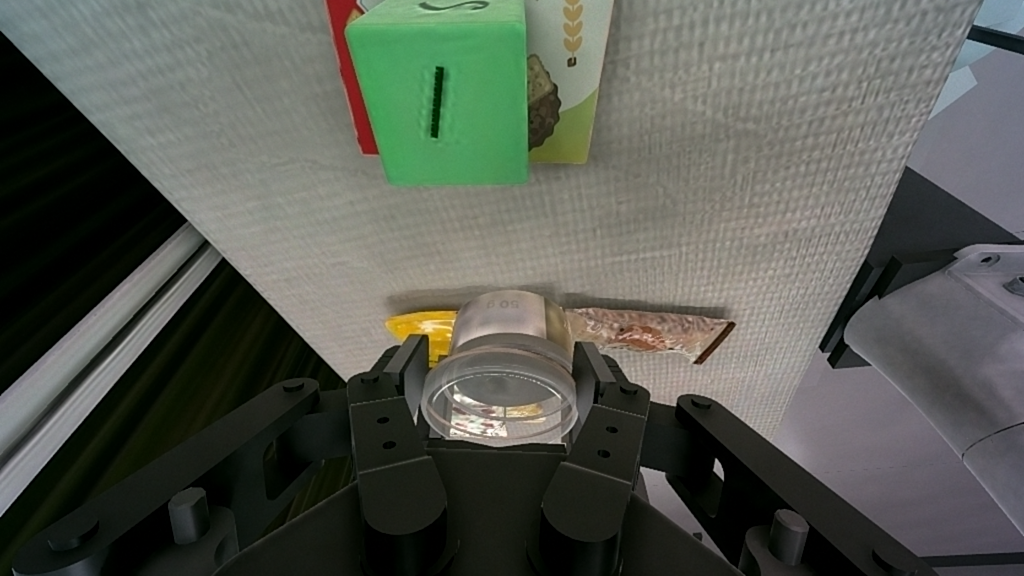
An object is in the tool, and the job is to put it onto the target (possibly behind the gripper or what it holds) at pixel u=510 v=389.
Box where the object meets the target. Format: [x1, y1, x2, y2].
[350, 190, 660, 500]
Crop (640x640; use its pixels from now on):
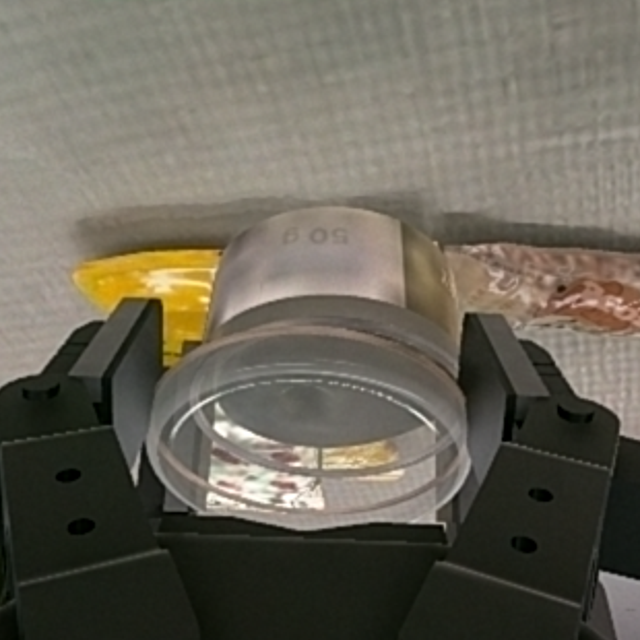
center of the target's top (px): (331, 411)
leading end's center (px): (310, 429)
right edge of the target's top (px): (473, 415)
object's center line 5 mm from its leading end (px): (309, 452)
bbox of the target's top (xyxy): [189, 323, 473, 481]
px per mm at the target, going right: 4.8
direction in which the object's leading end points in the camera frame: [0.03, -0.66, 0.75]
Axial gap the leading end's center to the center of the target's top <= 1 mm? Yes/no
no
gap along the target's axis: 7 mm
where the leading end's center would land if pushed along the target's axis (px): (311, 396)
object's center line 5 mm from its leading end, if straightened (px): (309, 452)
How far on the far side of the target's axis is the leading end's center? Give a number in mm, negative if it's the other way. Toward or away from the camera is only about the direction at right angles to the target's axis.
-5
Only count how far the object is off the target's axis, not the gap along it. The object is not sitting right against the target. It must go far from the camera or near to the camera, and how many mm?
Far from the camera, by 5 mm.
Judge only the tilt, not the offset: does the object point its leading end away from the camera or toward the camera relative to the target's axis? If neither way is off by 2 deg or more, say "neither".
away
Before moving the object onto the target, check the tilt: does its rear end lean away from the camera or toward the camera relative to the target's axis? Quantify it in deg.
toward, 2.5 deg
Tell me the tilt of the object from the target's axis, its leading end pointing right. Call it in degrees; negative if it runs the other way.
1.3
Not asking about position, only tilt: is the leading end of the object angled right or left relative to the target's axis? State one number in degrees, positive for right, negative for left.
1.3
